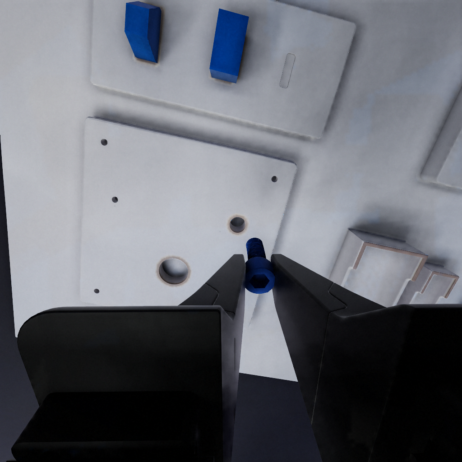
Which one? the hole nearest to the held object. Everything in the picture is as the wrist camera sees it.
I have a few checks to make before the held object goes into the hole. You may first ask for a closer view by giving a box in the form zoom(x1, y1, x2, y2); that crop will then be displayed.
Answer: zoom(220, 200, 320, 300)
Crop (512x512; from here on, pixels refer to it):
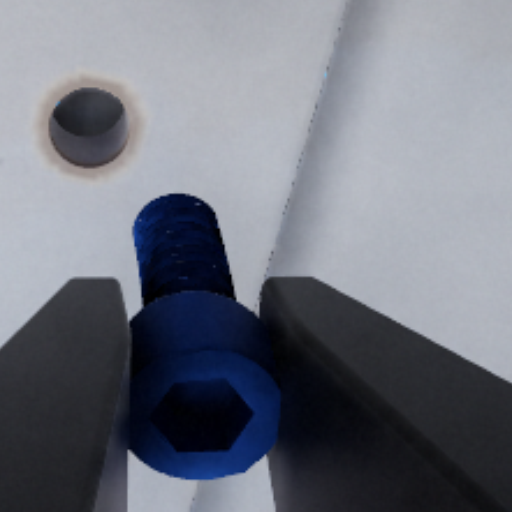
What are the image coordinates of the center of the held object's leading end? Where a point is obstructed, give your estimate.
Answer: (175,227)
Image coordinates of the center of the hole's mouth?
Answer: (89,128)
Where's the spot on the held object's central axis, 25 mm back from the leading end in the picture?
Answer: (198,390)
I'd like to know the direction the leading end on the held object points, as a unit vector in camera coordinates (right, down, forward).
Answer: [0.01, -0.45, 0.89]
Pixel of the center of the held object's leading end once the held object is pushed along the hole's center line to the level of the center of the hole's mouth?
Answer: (153,130)
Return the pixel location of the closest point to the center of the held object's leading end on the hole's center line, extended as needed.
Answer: (98,224)
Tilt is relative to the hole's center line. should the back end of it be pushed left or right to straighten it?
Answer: right
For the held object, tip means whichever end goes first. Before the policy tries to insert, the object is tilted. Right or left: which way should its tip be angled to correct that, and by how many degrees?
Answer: Left, 2.0 degrees
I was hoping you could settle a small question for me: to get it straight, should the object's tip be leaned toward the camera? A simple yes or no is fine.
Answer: No
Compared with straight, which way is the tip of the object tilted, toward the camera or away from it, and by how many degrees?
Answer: Toward the camera, 6.4°
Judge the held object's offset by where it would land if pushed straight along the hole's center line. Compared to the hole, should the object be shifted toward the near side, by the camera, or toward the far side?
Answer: Toward the near side, 1.5 mm.
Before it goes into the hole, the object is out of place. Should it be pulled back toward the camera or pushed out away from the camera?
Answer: Pulled back
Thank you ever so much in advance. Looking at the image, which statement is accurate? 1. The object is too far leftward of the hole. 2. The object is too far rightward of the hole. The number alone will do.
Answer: 2
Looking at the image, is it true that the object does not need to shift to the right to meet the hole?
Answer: Yes
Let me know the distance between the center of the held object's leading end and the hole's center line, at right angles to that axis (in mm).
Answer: 7.1 mm
